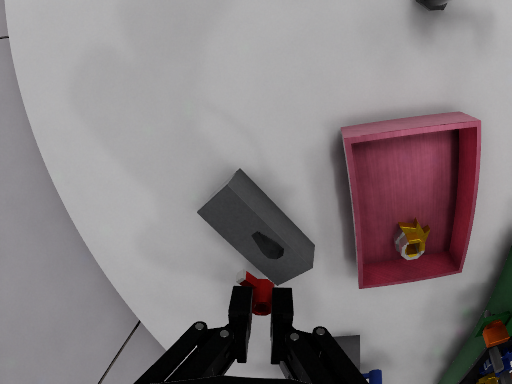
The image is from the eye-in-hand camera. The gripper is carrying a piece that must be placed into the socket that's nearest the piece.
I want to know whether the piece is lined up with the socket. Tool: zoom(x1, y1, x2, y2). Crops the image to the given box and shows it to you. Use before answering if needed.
zoom(200, 180, 340, 320)
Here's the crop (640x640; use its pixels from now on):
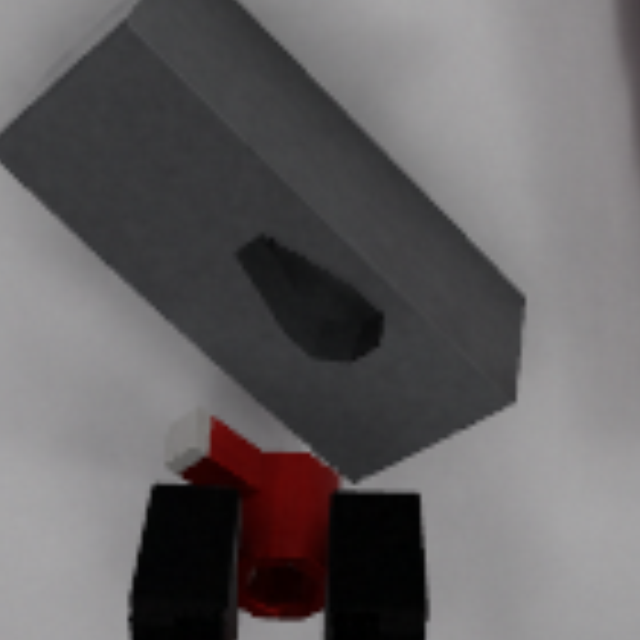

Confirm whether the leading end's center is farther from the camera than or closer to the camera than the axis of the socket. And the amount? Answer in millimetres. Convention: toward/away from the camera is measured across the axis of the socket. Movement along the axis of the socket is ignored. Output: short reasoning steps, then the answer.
Leading end at (255, 465), socket at (307, 300)
Gap along the axis ≈ 33.2 mm
Pushed straight in, it lands at (316, 282)
Its miss has a component of 19.4 px closer to the camera
Scale that way ≈ 5.8 px/mm
Offset = 19.4 / 5.8 = 3.3 mm
Answer: Closer, 3.3 mm

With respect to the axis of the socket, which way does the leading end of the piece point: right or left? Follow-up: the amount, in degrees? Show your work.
Leading end at (255, 465)
10 mm back along its center line: (249, 535)
If it were straight, that would be at (232, 532)
The difference has a component of 17.2 px right
At about 9.71 px/mm, that's 17.2 / 9.71 = 1.8 mm
Its back end leans asin(1.8 / 10) = 10° that way, so its leading end points left
Answer: Left, 10°

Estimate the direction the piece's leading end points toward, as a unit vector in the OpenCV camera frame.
[0.06, -0.47, 0.88]
